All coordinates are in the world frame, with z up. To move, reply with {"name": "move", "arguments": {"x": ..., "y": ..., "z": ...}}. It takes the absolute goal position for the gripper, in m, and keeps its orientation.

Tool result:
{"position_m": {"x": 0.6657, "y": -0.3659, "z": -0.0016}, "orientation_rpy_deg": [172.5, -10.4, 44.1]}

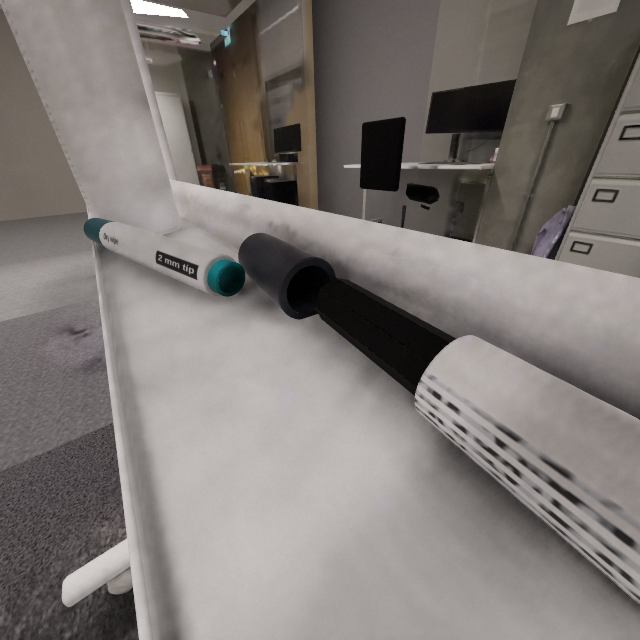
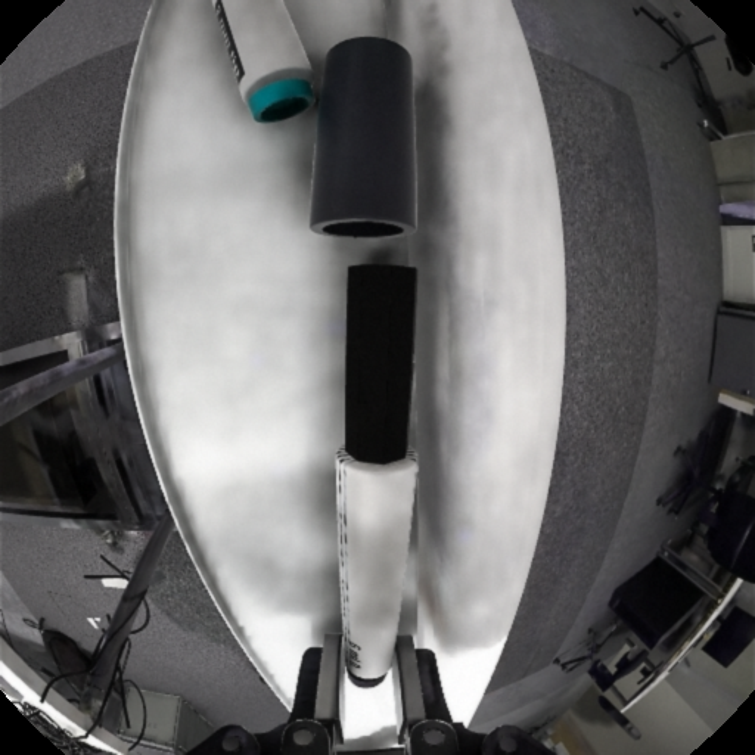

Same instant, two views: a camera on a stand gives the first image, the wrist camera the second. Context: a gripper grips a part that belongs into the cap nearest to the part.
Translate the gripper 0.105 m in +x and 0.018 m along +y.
{"name": "move", "arguments": {"x": 0.7707, "y": -0.3479, "z": -0.0016}}

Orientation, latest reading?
[172.5, -10.4, 44.1]
